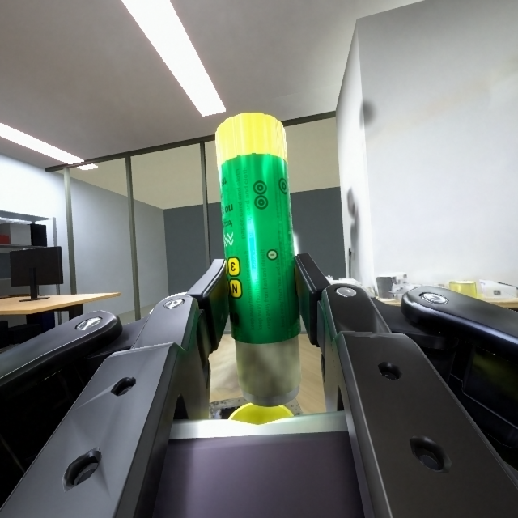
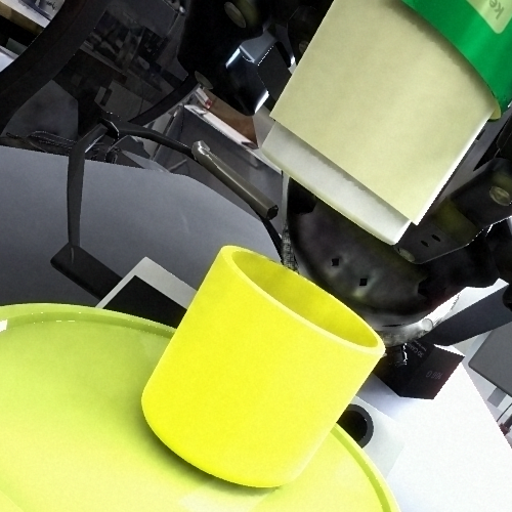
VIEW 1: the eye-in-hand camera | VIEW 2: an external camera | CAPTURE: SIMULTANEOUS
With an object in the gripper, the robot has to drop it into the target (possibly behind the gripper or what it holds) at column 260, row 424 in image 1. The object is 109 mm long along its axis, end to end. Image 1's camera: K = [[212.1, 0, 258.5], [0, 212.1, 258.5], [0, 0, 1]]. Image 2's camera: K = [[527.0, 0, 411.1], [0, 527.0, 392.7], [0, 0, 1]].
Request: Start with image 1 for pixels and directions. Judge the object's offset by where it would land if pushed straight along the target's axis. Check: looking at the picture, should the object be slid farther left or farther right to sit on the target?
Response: Farther left
